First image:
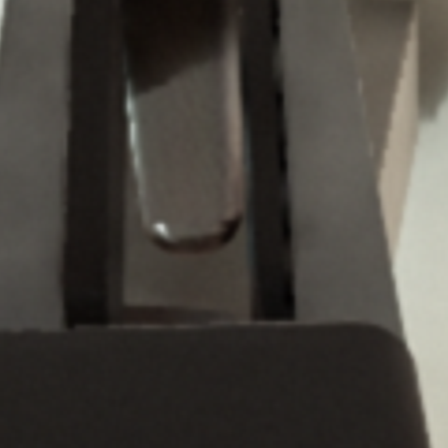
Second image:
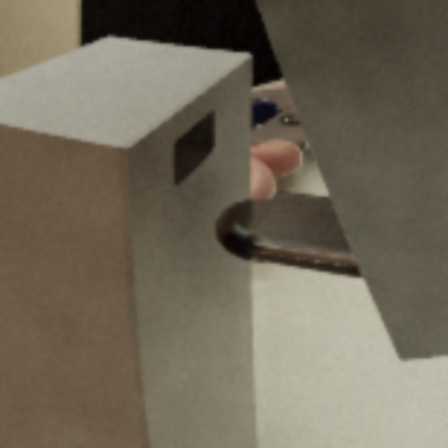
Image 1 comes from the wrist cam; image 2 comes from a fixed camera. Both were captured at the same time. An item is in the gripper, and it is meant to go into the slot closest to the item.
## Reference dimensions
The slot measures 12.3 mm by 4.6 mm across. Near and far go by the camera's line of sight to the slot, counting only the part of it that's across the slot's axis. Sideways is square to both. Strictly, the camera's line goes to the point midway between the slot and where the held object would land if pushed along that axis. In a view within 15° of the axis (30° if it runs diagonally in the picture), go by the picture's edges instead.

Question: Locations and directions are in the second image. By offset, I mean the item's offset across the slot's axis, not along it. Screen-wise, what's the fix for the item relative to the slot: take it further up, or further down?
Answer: Take it further up on the screen.
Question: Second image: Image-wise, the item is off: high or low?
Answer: Low
